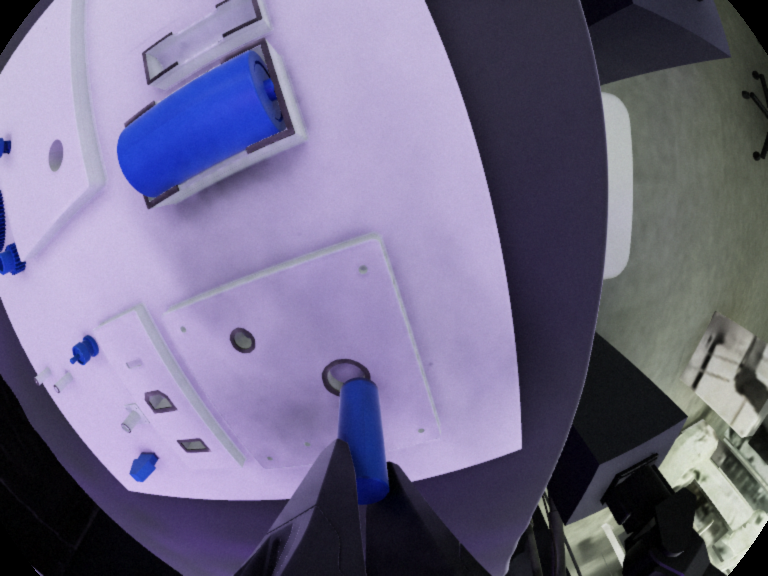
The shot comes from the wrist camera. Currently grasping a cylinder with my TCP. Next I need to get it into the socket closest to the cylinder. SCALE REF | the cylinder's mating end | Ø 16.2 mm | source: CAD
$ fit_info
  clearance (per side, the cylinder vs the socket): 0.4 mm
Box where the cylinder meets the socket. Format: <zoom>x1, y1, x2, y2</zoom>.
<zoom>290, 330, 500, 540</zoom>
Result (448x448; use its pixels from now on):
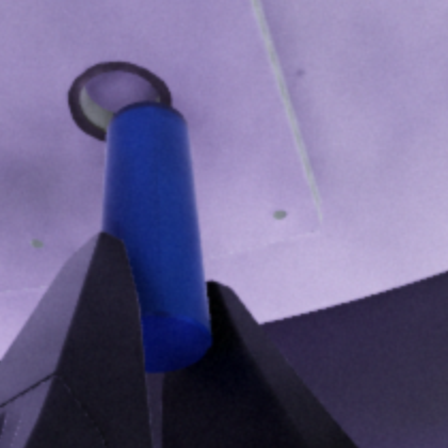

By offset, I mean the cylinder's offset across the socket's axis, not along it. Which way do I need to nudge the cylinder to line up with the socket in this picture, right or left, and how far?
Left, 6.2 mm

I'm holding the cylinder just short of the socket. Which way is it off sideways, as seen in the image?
Right.

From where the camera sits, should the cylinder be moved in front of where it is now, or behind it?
behind

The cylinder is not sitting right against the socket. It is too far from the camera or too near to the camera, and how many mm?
Too near to the camera, by 1.8 mm.

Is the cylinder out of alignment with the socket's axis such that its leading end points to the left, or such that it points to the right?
left

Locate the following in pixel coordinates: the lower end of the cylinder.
(148, 132)

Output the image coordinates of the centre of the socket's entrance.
(119, 104)

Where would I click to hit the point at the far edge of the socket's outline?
(117, 135)

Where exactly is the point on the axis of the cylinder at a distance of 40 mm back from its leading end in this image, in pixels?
(151, 294)

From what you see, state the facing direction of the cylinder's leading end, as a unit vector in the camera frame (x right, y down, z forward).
[-0.08, -0.33, 0.94]

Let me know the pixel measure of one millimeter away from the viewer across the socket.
3.7

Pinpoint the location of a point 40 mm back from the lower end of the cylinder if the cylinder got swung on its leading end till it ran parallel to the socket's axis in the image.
(140, 297)

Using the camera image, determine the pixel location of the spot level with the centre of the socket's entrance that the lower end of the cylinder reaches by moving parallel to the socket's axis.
(149, 100)

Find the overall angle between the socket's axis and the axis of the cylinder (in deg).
3 deg
